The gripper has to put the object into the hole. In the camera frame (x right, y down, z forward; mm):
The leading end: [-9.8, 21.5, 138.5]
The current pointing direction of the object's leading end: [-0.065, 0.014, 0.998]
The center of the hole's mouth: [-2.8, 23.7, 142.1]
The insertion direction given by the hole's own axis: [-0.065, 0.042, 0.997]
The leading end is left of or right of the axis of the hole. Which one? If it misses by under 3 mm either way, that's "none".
left

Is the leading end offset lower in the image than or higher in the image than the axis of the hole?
higher

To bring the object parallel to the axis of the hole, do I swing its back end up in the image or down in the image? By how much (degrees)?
up, 2°
